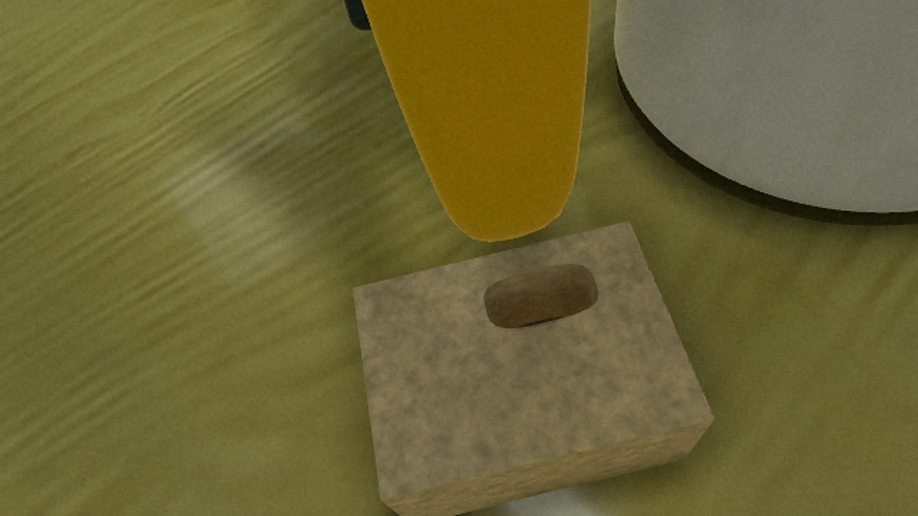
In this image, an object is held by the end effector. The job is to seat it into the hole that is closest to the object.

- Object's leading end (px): (513, 227)
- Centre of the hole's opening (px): (540, 295)
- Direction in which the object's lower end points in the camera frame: [0.16, 0.54, 0.83]
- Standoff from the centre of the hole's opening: 33 mm
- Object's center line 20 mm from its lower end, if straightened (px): (505, 137)
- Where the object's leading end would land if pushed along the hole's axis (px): (521, 319)

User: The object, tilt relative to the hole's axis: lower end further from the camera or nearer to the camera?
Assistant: Nearer

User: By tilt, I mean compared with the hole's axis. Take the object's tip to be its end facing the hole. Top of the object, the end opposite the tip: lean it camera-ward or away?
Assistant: Camera-ward

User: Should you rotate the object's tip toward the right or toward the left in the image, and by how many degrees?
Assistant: Toward the left, 2°

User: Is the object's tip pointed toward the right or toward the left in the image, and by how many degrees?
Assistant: Toward the right, 2°

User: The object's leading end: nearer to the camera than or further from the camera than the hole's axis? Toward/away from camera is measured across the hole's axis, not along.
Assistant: Nearer

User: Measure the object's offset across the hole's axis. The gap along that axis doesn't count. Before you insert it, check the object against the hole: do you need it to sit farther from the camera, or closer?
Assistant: Farther

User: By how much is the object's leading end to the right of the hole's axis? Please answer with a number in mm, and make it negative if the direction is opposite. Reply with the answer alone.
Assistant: -4
